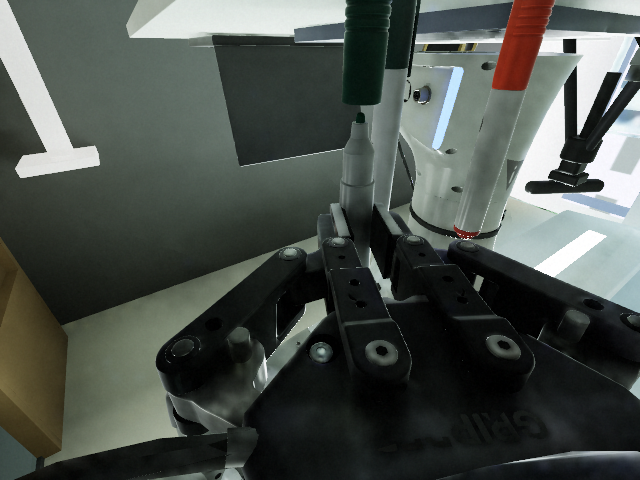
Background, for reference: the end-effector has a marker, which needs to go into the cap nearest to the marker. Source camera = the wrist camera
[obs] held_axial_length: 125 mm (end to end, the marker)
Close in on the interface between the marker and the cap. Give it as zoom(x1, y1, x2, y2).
zoom(300, 80, 400, 180)
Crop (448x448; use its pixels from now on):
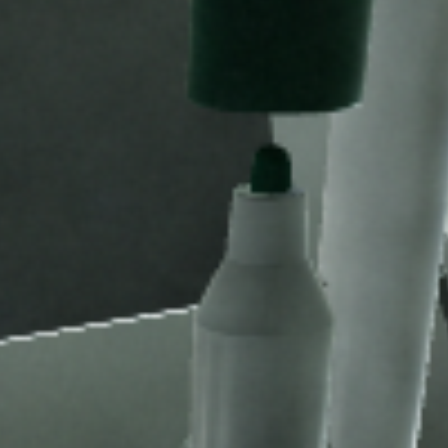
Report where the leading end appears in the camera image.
(272, 145)
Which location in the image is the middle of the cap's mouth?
(274, 99)
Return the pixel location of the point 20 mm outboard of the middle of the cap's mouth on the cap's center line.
(261, 320)
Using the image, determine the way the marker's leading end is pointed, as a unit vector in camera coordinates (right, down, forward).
[-0.02, -0.84, -0.53]
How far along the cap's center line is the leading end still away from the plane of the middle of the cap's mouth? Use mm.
4.2 mm
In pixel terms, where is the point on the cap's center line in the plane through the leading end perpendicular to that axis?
(271, 149)
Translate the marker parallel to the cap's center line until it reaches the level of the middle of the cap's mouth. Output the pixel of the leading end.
(275, 95)
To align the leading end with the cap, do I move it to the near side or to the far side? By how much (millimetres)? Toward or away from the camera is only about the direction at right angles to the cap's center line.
Hard to tell from this view: probably between 11.0 mm to the near side and 1.0 mm to the far side. A closer look or another angle would help.
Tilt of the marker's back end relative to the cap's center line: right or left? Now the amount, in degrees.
1° right
